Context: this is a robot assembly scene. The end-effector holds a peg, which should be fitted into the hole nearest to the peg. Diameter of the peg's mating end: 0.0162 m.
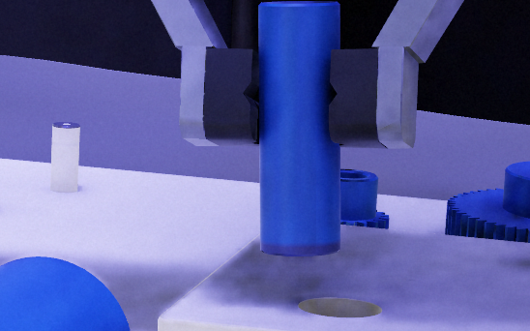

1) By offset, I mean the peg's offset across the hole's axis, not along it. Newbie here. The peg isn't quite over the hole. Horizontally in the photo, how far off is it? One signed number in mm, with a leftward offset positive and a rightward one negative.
+8.6 mm
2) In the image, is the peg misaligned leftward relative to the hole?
Yes
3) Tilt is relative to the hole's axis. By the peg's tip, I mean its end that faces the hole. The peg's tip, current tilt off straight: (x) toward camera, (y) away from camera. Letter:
x
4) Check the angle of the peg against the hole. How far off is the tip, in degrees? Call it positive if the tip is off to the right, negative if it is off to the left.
+4°
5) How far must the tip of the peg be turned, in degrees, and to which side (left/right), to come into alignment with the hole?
4 degrees, left
